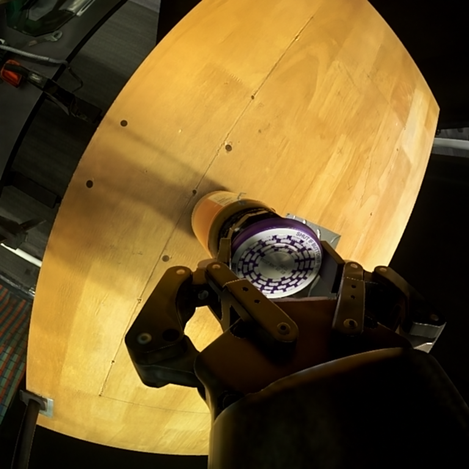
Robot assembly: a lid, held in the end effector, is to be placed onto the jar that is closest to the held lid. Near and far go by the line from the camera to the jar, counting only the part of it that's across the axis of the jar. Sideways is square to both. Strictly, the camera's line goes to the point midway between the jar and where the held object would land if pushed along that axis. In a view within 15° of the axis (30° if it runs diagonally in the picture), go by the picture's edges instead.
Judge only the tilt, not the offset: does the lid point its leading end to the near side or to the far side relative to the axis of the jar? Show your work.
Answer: Leading end at (275, 258)
10 mm back along its center line: (277, 268)
If it were straight, that would be at (282, 263)
The difference has a component of 0.7 px to the near side
At about 1.17 px/mm, that's 0.7 / 1.17 = 0.6 mm
Its rear end leans asin(0.6 / 10) = 3° that way, so its leading end points to the far side
Answer: far side

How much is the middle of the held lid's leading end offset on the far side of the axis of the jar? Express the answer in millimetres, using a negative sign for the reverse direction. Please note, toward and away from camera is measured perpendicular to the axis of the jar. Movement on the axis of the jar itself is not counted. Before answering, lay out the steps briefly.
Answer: Leading end at (275, 258), jar at (263, 250)
Gap along the axis ≈ 19.1 mm
Pushed straight on, it lands at (263, 250)
Its miss has a component of 0.4 px to the near side
Scale that way ≈ 1.09 px/mm
Offset = 0.4 / 1.09 = 0.4 mm
Answer: -0.4

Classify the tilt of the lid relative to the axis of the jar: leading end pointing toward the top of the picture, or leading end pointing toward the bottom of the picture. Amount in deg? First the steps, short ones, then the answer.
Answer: Leading end at (275, 258)
10 mm back along its center line: (277, 268)
If it were straight, that would be at (282, 263)
The difference has a component of 6.5 px toward the bottom of the picture
At about 1.5 px/mm, that's 6.5 / 1.5 = 4.3 mm
Its rear end leans asin(4.3 / 10) = 25° that way, so its leading end points toward the top of the picture
Answer: 25° up
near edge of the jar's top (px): (233, 230)
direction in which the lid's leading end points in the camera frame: [-0.01, -0.55, 0.83]
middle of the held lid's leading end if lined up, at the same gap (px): (275, 259)
